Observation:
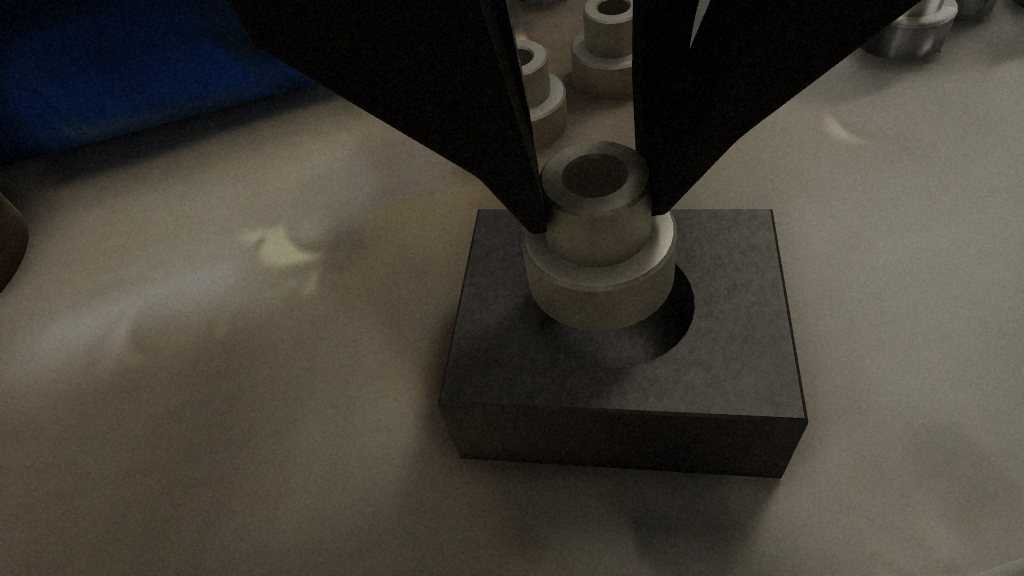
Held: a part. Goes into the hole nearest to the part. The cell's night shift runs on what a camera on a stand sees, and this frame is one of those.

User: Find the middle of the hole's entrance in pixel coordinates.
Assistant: (613, 299)
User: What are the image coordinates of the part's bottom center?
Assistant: (600, 272)
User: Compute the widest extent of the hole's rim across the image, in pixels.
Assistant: 160
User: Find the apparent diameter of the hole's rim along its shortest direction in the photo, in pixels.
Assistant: 126
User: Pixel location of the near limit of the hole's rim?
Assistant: (614, 367)
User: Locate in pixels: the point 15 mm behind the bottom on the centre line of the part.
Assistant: (597, 219)
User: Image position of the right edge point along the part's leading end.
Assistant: (674, 270)
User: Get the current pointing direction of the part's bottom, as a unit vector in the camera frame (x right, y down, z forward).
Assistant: [0.14, 0.63, 0.76]
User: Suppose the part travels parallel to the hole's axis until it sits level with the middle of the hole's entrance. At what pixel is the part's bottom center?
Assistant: (600, 303)
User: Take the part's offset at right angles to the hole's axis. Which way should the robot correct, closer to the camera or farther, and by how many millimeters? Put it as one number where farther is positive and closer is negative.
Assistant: +1 mm
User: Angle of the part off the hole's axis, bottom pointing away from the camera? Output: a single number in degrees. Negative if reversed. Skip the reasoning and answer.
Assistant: -1
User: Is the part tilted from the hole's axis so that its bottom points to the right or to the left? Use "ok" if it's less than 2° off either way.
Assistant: ok
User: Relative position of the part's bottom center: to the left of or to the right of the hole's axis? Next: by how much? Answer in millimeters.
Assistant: 3 mm left
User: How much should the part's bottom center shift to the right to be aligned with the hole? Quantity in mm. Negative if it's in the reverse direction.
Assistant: 3
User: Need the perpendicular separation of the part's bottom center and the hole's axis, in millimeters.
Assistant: 3
